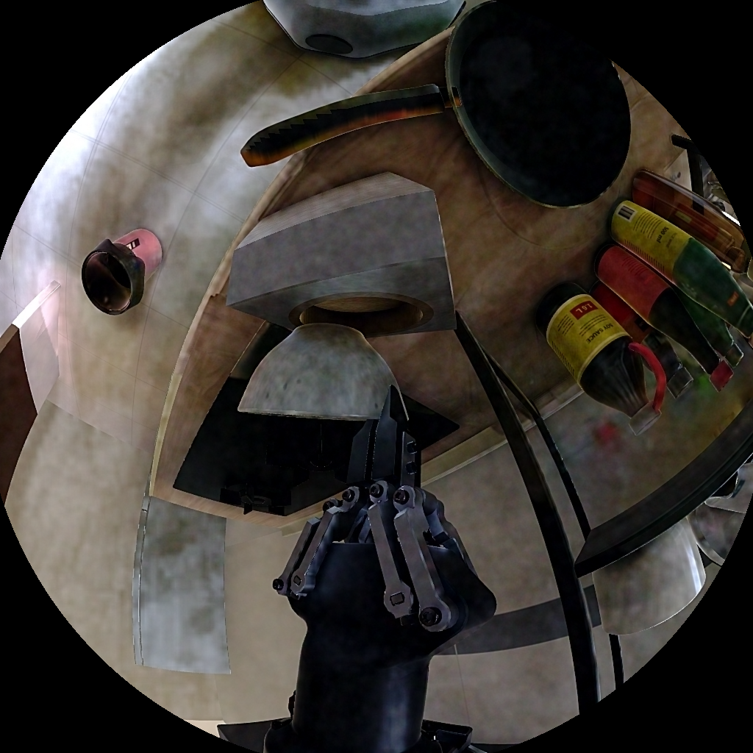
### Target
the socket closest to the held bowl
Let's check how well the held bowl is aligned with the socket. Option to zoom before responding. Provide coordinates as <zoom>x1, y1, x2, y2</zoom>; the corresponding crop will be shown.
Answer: <zoom>200, 220, 500, 520</zoom>
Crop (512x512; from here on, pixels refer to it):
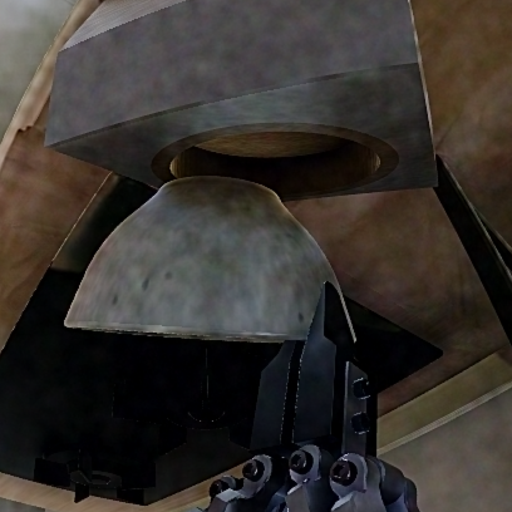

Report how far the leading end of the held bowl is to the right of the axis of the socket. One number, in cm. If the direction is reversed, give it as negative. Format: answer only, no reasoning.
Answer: -2.34

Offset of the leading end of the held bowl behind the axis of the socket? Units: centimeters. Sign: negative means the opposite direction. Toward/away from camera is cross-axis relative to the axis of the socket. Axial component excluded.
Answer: -0.20

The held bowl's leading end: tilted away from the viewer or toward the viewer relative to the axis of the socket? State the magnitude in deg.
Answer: Away, 5°

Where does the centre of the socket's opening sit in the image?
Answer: [275, 169]

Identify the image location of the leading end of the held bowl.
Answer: [219, 197]

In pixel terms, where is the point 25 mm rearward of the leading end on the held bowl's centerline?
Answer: [214, 257]

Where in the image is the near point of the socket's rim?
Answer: [282, 131]

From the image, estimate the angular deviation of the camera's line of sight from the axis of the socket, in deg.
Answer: 73°

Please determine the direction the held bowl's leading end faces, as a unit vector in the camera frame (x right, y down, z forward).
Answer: [0.03, -0.98, 0.17]

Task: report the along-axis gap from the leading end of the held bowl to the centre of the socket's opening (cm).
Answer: 1.21 cm

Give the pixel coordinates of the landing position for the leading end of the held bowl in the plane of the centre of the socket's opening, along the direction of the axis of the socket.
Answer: [219, 169]
